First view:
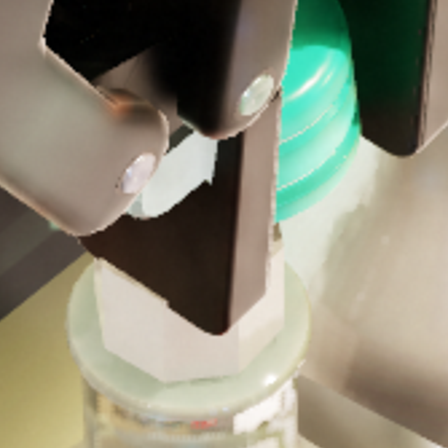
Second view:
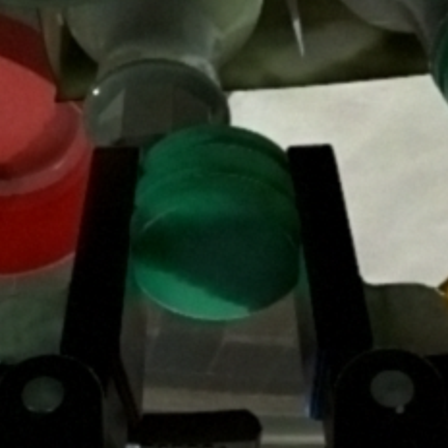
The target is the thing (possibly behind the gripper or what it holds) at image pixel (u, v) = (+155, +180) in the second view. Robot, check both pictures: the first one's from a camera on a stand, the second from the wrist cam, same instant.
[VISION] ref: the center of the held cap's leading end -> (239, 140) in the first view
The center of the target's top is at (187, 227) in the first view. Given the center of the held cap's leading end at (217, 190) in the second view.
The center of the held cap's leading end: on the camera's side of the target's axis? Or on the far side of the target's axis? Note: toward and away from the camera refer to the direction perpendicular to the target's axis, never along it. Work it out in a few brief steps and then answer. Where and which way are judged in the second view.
The second view: leading end at (217, 190), target at (155, 180)
The first view: leading end at (239, 140), target at (187, 227)
Let g be the gap along the axis, d the offset away from the second view's camera, and s the offset to the right in the second view
s ≈ 9.6 mm
In the second view it looks 1.4 mm out along the axis: 0.68 g + 0.73 d - 0.04 s = 1.4
In the first view it looks 9.0 mm out along the axis: 0.66 g - 0.52 d + 0.55 s = 9.0
Solving: g = 4.4 mm, d = -1.6 mm
Final answer: Camera's side
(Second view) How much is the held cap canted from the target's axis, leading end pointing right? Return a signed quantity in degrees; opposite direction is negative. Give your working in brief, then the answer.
Leading end at (217, 190)
10 mm back along its center line: (216, 233)
If it were straight, that would be at (221, 237)
The difference has a component of 4.9 px left
At about 7.03 px/mm, that's 4.9 / 7.03 = 0.7 mm
Its back end leans asin(0.7 / 10) = 4° that way, so its leading end points right
Final answer: 4
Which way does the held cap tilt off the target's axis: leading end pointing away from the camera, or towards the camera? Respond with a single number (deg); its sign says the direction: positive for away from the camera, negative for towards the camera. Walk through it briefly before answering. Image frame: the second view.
If it were straight, the held cap would be seen about 44° from end-on
It's seen about 40° from end-on
Its back end leans 44 - 40 = 4° towards the camera, so its leading end points away from the camera
Final answer: 4
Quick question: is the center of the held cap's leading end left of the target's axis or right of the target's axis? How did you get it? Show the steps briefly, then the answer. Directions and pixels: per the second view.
Leading end at (217, 190), target at (155, 180)
Gap along the axis ≈ 4.4 mm
Pushed straight on, it lands at (215, 171)
Its miss has a component of 61.0 px right
Scale that way ≈ 6.33 px/mm
Offset = 61.0 / 6.33 = 9.6 mm
Final answer: Right
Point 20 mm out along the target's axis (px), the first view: (187, 96)
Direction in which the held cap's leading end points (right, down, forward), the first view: [0.08, 0.69, 0.72]
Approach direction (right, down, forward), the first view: [-0.02, 0.69, 0.72]
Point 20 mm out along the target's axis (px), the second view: (154, 275)
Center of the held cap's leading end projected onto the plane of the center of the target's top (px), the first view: (238, 168)
